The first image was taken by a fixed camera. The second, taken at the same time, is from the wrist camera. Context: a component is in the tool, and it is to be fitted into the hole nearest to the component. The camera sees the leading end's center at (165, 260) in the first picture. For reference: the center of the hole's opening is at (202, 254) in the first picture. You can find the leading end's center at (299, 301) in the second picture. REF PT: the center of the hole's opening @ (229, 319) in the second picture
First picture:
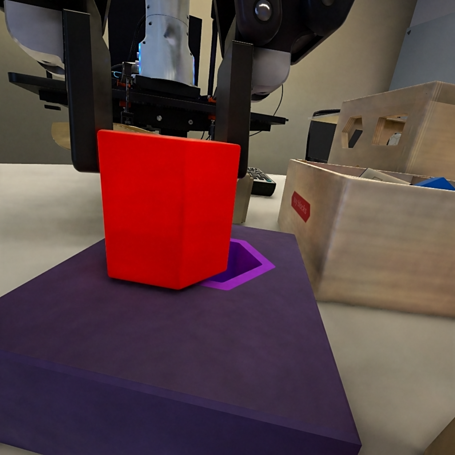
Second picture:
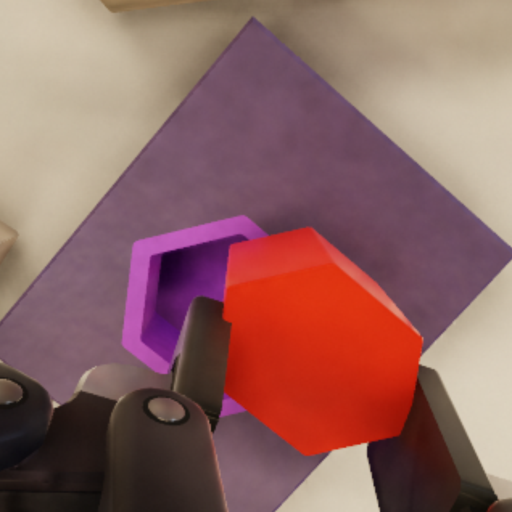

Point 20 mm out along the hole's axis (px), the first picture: (206, 204)
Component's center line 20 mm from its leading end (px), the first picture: (166, 203)
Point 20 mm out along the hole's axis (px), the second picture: (225, 348)
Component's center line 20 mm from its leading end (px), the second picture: (308, 328)
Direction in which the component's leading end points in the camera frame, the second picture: [-0.04, -0.17, 0.98]
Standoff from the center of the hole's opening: 2.4 mm
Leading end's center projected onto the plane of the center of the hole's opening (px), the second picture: (298, 298)
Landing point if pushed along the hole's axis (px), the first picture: (165, 267)

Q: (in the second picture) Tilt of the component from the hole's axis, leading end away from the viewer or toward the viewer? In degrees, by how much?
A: 0.3 degrees away

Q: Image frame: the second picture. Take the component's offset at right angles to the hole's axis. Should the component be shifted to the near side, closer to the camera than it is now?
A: No

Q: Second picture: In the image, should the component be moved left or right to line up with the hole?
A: Left

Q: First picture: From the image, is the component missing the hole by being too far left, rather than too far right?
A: Yes

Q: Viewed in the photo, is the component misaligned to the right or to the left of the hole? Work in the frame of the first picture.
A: Left

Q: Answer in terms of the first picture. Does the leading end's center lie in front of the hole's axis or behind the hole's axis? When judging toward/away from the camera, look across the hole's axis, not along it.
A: In front

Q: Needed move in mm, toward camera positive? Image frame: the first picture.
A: -11.4 mm
